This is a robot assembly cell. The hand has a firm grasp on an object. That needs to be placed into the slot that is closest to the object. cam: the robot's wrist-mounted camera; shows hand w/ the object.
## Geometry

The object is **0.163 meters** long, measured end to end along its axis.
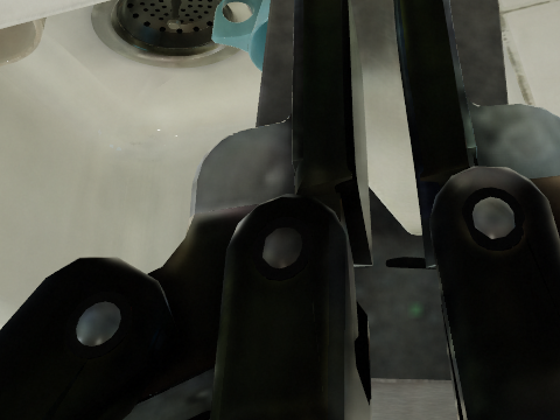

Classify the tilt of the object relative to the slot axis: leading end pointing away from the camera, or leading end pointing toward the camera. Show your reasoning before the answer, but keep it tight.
Leading end at [420, 234]
50 mm back along its center line: [400, 117]
If it were straight, that would be at [457, 113]
The difference has a component of 18.5 px toward the camera
At about 5.06 px/mm, that's 18.5 / 5.06 = 3.7 mm
Its tail end leans asin(3.7 / 50) = 4° that way, so its leading end points away from the camera
So: away

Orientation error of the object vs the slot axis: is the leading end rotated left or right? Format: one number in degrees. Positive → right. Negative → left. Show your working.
Leading end at [420, 234]
50 mm back along its center line: [400, 117]
If it were straight, that would be at [457, 113]
The difference has a component of 52.7 px left
At about 5.89 px/mm, that's 52.7 / 5.89 = 8.9 mm
Its tail end leans asin(8.9 / 50) = 10° that way, so its leading end points right
So: 10

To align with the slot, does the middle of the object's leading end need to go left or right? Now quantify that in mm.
0.0 mm

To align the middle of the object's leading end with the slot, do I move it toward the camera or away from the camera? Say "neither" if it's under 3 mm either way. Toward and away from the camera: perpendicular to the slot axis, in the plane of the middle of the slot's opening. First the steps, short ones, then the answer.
Leading end at [420, 234], slot at [411, 262]
Gap along the axis ≈ 2.9 mm
Pushed straight in, it lands at [418, 239]
Its miss has a component of 24.0 px away from the camera
Scale that way ≈ 4.48 px/mm
Offset = 24.0 / 4.48 = 5.4 mm
So: toward
